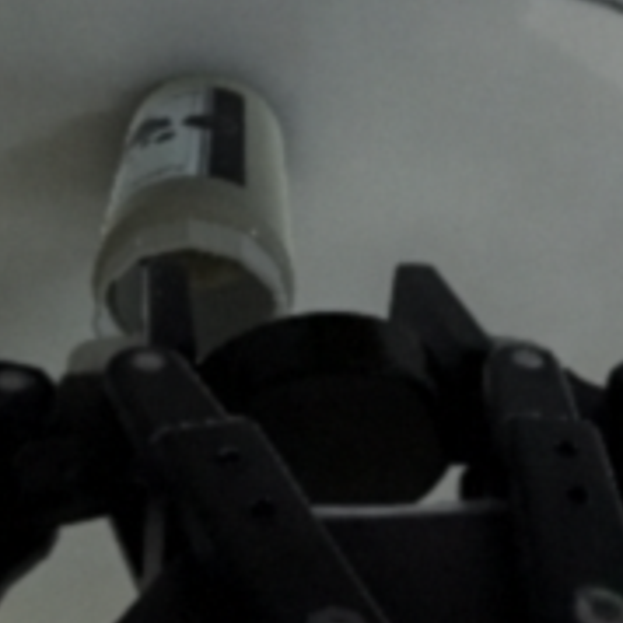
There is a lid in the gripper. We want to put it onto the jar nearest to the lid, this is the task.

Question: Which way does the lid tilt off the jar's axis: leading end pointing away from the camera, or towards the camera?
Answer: towards
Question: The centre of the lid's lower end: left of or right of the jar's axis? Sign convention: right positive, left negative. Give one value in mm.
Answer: +21.9
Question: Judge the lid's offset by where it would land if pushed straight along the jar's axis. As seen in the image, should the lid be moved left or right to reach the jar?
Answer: Left
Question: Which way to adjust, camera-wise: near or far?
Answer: Far.
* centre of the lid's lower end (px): (311, 409)
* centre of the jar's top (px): (189, 327)
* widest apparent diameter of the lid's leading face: 270 px
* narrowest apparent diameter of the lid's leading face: 176 px
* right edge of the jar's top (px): (288, 327)
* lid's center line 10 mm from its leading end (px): (319, 457)
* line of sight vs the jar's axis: 35 degrees
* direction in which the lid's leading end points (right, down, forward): [0.01, -0.63, 0.78]
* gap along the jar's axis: 31.6 mm
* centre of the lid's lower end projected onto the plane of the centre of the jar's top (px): (302, 302)
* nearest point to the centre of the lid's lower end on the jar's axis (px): (179, 435)
